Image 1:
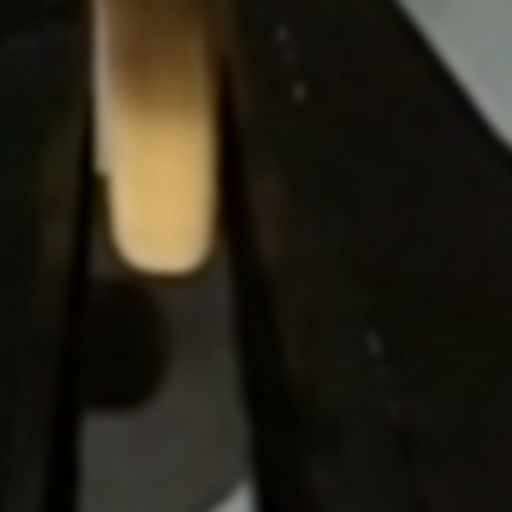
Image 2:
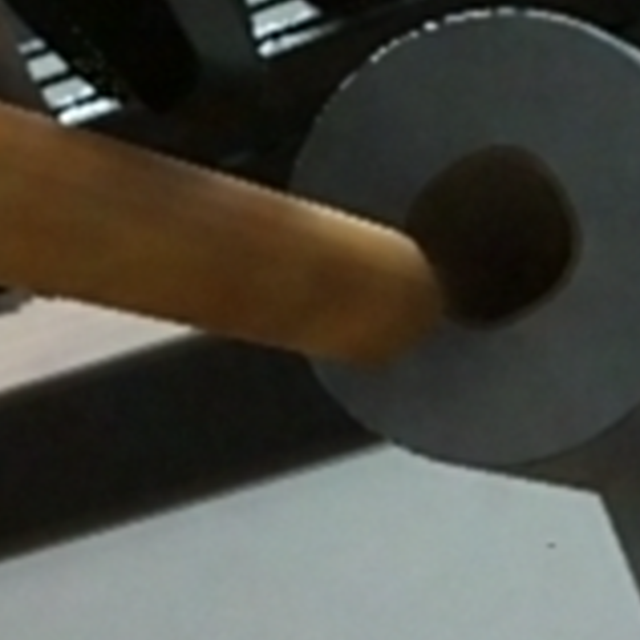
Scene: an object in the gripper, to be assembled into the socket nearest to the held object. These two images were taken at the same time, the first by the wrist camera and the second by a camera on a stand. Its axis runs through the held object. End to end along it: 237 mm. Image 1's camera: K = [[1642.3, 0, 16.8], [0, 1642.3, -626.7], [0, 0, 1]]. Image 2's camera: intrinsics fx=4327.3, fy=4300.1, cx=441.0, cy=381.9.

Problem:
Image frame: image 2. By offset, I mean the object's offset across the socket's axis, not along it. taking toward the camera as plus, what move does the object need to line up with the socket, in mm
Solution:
+1 mm
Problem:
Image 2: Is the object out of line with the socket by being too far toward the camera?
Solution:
No
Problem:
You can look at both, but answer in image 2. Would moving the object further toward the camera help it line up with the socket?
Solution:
Yes
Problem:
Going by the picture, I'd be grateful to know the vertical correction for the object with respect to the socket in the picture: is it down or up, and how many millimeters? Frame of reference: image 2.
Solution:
Up, 5 mm
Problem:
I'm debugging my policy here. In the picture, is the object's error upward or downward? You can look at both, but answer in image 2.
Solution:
Downward
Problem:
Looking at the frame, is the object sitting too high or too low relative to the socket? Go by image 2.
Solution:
Too low
